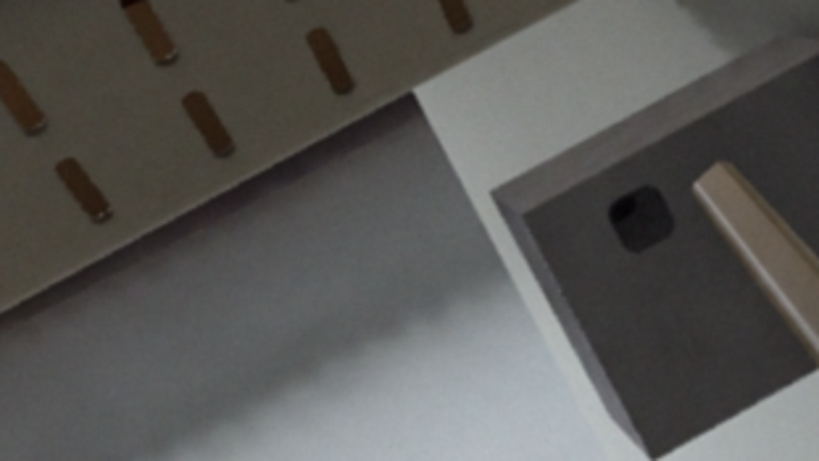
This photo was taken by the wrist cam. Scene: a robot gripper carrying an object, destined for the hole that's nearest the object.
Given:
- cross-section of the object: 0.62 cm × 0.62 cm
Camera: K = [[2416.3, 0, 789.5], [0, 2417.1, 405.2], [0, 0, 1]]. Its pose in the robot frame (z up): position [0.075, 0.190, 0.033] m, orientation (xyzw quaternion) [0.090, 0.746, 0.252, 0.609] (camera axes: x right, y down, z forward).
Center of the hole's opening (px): [641, 219]
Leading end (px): [721, 190]
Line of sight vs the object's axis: 12 deg
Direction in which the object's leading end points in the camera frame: [-0.16, -0.24, 0.96]
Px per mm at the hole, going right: 7.4
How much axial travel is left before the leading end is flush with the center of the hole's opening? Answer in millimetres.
Unclear when looking along the axis: roughly 21 to 54 mm. A side view would help.
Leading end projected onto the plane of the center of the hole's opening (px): [680, 173]
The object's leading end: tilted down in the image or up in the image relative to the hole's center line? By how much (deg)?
4 deg up
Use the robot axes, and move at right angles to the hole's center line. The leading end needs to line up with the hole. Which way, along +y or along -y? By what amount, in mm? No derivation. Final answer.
3 mm +y
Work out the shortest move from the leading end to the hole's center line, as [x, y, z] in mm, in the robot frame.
[0.0, 2.9, 7.5]
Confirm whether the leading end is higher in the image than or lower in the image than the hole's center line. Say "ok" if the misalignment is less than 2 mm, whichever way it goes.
Higher
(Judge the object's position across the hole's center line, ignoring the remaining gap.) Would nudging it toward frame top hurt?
Yes
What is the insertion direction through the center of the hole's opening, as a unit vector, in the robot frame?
[1.00, 0.00, 0.00]
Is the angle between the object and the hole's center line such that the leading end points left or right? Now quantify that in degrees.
5 deg right
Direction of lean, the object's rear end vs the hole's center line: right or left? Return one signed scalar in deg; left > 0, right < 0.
+5
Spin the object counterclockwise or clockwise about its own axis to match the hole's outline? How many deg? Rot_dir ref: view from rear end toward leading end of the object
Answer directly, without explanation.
16 deg clockwise
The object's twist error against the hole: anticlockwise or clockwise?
The twist error is anticlockwise.
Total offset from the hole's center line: 8 mm
